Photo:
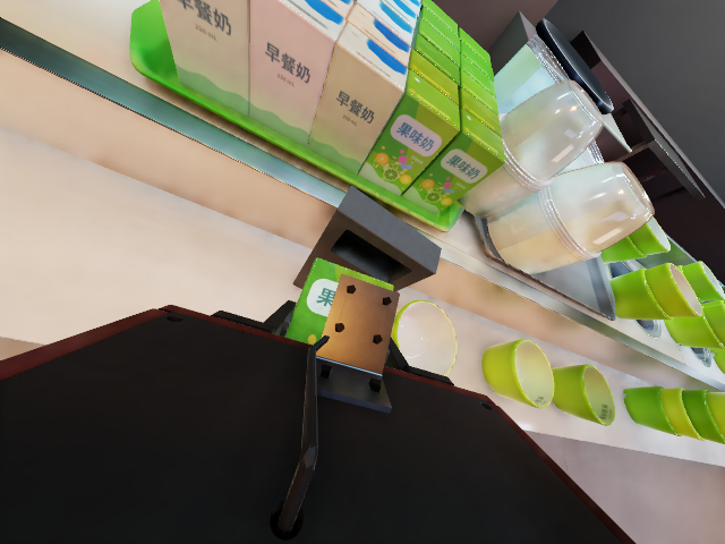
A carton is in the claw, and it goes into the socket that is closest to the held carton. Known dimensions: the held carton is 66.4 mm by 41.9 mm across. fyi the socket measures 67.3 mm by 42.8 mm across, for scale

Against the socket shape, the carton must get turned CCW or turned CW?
CW

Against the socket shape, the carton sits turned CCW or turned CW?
CCW

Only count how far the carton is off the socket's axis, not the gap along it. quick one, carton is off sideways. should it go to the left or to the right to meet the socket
to the right

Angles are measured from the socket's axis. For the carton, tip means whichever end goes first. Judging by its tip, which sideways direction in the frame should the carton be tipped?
Right

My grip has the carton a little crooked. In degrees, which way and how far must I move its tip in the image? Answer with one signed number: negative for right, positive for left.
-7°
